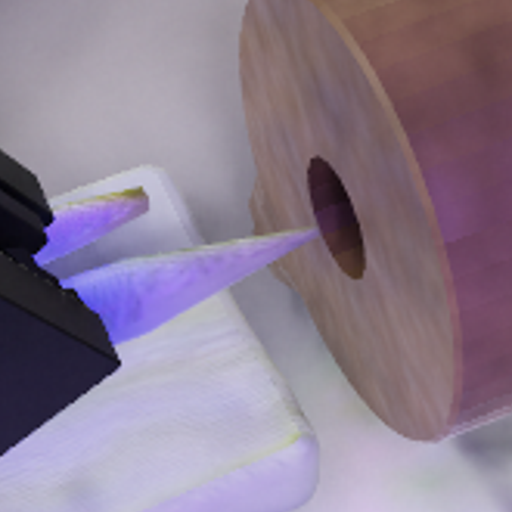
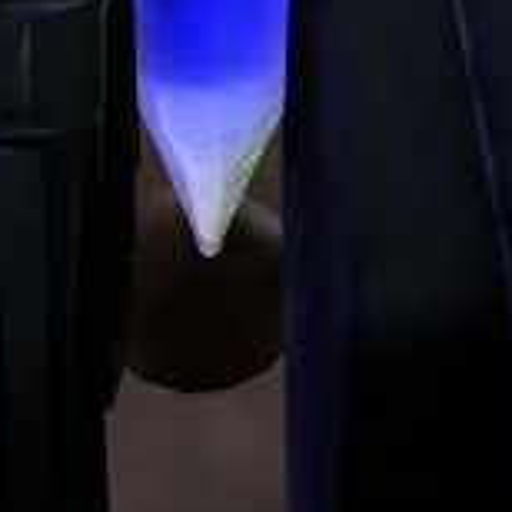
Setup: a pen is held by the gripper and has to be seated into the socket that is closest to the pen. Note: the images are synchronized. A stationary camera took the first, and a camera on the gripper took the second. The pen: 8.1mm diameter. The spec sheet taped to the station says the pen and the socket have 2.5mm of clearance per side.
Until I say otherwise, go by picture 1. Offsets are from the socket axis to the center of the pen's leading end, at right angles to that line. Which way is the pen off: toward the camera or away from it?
Away from the camera, 2 mm.
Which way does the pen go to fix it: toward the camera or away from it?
Toward the camera, 2 mm.
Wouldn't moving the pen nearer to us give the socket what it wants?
Yes
